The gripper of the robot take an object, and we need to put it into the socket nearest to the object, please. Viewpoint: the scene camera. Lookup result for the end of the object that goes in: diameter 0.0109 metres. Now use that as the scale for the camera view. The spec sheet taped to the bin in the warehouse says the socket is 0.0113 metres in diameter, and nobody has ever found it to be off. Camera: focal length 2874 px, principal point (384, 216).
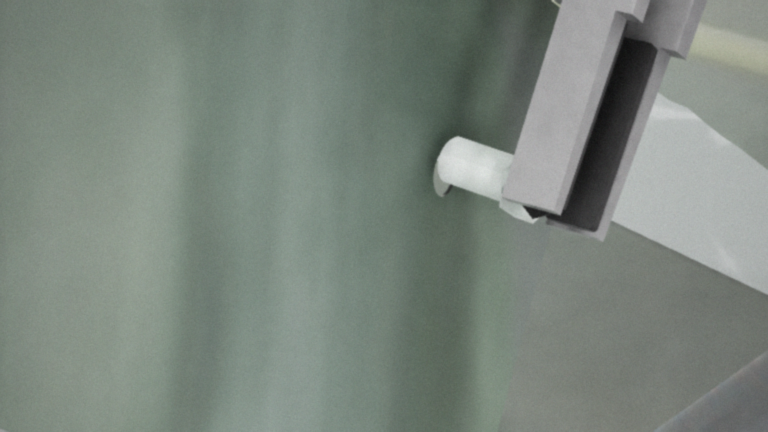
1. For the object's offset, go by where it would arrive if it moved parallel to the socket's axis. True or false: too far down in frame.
False
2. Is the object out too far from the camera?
No
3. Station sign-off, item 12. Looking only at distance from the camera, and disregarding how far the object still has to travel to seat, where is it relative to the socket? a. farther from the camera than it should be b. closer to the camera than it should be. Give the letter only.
b
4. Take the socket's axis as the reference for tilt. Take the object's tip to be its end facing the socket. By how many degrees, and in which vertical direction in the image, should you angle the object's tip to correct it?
9° down
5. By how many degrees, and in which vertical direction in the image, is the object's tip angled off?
9° up
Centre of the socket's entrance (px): (445, 172)
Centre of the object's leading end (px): (449, 158)
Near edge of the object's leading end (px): (438, 156)
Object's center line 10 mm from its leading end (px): (486, 171)
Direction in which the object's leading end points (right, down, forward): [-0.81, -0.30, 0.50]
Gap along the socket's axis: 3.7 mm
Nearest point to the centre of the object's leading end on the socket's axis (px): (459, 174)
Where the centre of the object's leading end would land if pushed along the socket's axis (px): (435, 156)
